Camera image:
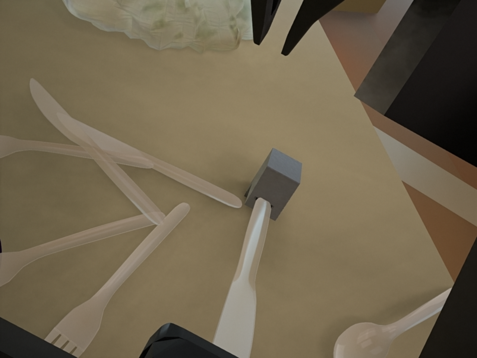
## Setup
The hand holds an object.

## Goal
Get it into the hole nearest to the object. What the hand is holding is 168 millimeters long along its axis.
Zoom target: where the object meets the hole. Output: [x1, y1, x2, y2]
[210, 150, 310, 250]
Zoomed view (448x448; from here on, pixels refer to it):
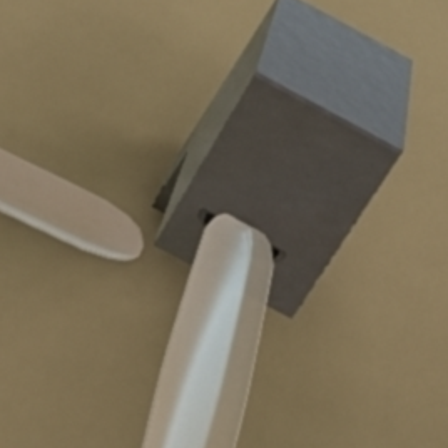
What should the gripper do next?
Swing the object's tail end 2.3° farther from the camera, pivoting on its leading end. Shift the object 3.5 mm farther from the camera. Then guide it straight in.
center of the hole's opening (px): (238, 240)
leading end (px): (242, 223)
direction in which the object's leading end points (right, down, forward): [0.17, -0.39, 0.91]
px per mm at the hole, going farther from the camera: 5.6
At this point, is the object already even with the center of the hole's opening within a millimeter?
yes
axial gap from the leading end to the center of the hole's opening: 0.6 mm
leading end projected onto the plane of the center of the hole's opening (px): (243, 221)
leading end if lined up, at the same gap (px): (237, 242)
